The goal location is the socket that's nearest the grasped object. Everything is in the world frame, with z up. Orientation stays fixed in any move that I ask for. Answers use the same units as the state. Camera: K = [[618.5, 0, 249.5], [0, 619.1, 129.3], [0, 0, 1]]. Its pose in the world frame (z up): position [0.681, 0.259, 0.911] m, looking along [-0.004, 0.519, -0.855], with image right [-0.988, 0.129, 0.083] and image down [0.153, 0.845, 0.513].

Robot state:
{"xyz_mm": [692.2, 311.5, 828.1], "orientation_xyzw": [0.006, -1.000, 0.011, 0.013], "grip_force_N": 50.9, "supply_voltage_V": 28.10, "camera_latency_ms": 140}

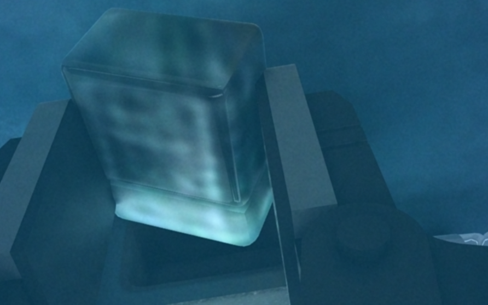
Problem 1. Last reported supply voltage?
28.10 V

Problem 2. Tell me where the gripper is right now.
[692.2, 311.5, 828.1]

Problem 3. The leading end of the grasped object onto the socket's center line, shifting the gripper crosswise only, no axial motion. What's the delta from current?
[0.8, 0.0, -7.8]
